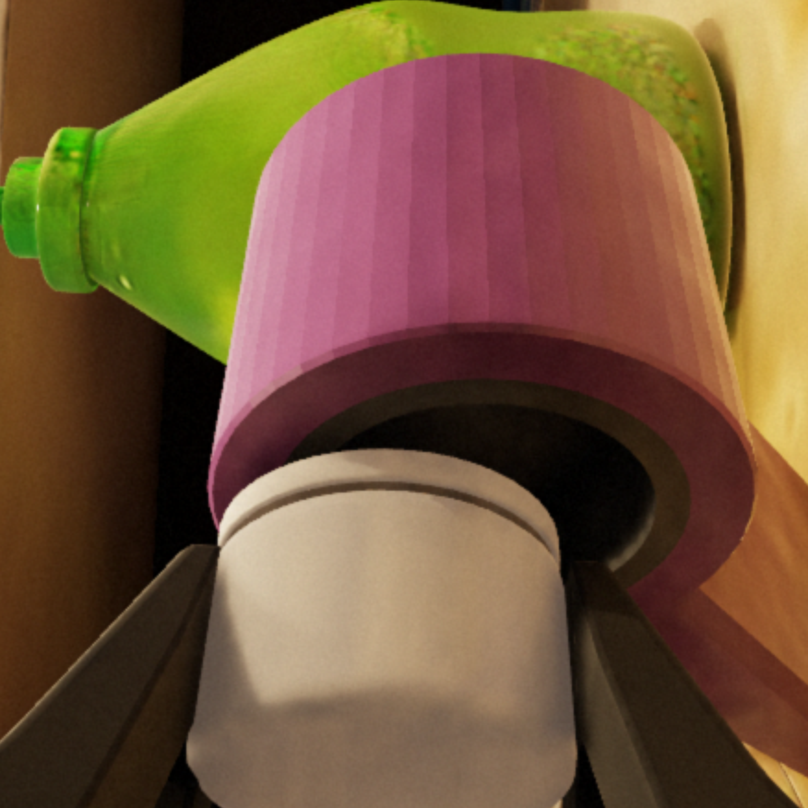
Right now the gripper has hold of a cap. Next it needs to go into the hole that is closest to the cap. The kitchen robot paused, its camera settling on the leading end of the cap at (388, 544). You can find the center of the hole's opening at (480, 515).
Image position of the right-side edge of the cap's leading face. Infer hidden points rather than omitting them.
(557, 546)
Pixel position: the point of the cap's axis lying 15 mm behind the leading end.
(383, 705)
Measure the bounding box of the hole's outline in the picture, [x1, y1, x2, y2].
[307, 403, 654, 607]
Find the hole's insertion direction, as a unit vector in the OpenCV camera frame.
[0.02, -0.69, 0.73]
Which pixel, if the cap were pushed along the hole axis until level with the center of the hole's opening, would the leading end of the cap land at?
(389, 522)
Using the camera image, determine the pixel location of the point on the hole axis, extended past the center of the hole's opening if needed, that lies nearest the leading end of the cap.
(481, 537)
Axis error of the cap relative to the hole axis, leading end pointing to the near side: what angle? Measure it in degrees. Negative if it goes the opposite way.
3
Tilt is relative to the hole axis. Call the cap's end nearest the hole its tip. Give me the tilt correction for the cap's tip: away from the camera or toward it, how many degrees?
Away from the camera, 3°
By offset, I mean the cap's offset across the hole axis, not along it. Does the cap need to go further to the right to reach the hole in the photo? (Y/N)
Y
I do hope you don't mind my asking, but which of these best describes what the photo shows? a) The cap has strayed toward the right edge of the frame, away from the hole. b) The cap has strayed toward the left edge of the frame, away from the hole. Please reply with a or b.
b
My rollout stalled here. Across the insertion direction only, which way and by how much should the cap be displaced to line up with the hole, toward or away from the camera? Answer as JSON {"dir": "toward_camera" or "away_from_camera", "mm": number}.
{"dir": "toward_camera", "mm": 1.3}
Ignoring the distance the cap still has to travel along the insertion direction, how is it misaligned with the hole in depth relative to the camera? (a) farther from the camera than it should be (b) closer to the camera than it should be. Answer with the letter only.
a
